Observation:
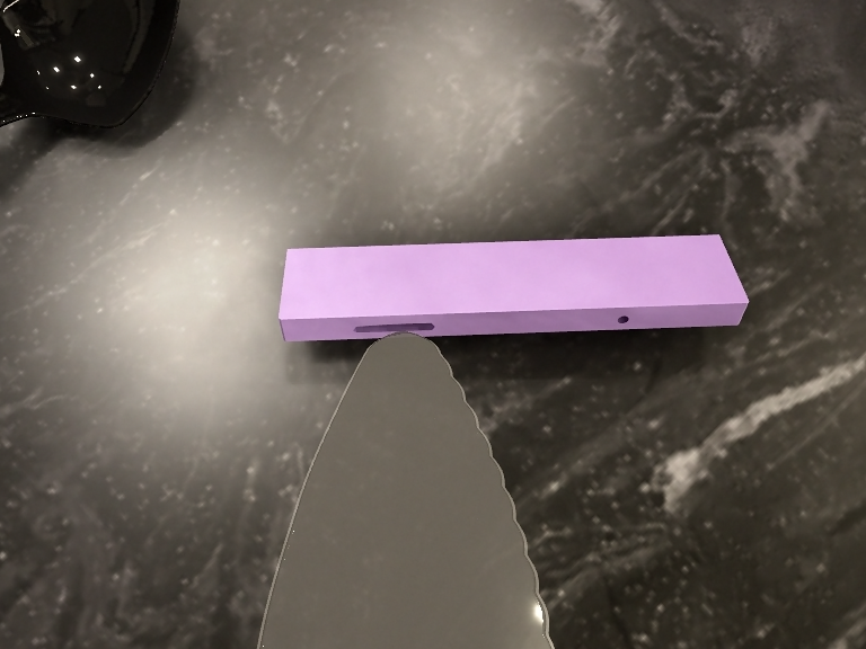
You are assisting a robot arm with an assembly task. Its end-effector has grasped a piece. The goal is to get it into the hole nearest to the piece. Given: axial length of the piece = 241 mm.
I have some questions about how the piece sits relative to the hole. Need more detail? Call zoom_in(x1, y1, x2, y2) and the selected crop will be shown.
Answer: zoom_in(280, 290, 620, 630)
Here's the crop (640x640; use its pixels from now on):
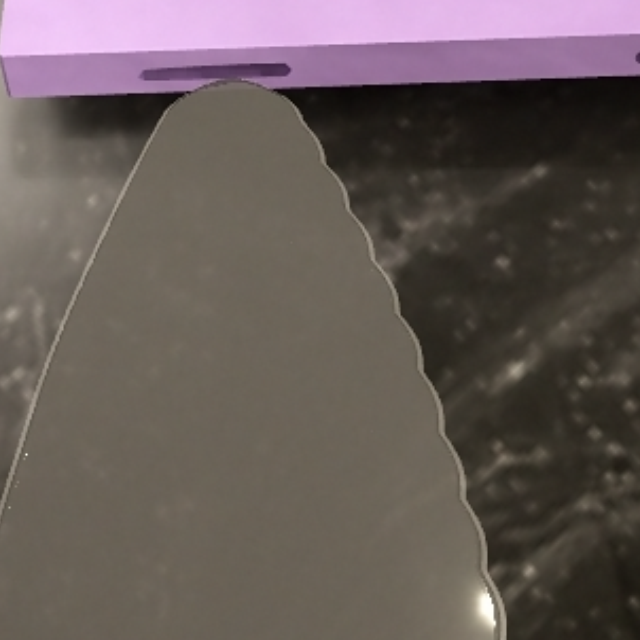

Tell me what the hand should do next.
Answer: Move the piece 2 mm to the left and 9 mm further from the camera. Then push it straight in.
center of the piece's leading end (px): [230, 77]
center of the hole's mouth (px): [215, 72]
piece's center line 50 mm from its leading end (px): [233, 378]
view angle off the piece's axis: 49 degrees
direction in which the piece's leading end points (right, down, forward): [-0.04, -0.75, 0.66]
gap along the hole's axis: 9 mm
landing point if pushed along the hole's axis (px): [229, 34]
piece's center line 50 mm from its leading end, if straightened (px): [236, 376]
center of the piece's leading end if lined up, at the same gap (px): [215, 114]
